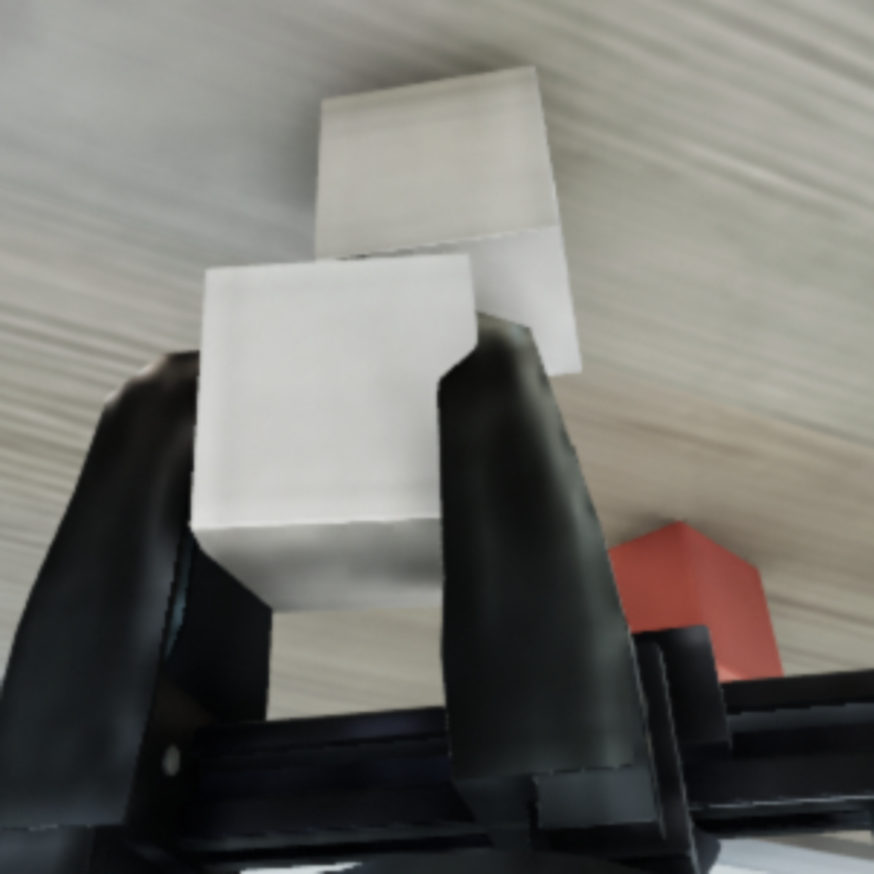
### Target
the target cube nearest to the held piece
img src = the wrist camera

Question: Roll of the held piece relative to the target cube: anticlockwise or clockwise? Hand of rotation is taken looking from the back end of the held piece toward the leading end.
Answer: clockwise
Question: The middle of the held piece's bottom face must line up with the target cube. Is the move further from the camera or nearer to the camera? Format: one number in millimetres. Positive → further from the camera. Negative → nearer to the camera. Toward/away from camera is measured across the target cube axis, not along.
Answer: 5.8
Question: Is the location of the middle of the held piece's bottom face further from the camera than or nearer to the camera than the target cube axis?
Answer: nearer
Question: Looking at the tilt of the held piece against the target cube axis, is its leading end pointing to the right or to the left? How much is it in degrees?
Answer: left, 2 degrees
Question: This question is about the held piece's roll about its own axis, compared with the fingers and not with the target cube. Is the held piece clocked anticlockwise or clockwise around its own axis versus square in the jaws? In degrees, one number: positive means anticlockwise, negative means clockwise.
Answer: -12
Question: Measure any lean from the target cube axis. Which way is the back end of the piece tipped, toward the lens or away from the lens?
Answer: Away from the lens
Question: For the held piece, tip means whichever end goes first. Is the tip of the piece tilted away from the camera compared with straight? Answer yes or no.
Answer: no
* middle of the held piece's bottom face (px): [347, 322]
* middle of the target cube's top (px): [454, 320]
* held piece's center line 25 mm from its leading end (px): [352, 536]
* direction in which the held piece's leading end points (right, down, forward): [-0.02, -0.80, 0.60]
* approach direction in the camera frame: [0.02, -0.69, 0.72]
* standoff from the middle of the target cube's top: 4.5 mm
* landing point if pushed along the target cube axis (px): [348, 291]
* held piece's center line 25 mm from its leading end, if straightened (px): [343, 520]
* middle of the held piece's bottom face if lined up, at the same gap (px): [456, 350]
